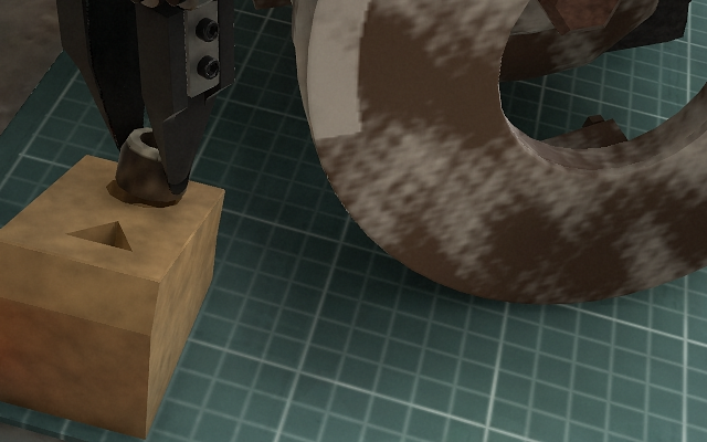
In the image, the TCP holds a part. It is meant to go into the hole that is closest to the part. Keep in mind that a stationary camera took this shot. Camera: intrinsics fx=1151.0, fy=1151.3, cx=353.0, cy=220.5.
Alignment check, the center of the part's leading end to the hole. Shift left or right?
left

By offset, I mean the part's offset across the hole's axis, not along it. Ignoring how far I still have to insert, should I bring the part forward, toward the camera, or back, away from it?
I should bring it back.

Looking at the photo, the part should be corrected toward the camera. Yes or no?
No

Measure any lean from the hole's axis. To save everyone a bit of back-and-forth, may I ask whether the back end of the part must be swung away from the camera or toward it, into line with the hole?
Away

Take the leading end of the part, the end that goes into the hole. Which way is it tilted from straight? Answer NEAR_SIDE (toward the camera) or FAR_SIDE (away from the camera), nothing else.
FAR_SIDE

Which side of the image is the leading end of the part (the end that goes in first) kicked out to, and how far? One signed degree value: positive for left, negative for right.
3°

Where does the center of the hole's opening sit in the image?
(144, 192)

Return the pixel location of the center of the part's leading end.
(150, 184)

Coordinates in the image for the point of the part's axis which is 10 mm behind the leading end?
(158, 151)

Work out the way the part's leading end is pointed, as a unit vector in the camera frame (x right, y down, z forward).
[-0.27, 0.87, 0.42]

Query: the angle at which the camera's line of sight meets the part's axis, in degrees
64 degrees

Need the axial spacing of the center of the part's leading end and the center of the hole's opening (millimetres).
3.6 mm

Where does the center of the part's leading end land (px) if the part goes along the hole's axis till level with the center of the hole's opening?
(148, 197)

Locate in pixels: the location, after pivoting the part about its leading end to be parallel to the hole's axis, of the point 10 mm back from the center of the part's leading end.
(156, 149)

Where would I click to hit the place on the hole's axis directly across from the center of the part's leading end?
(146, 179)
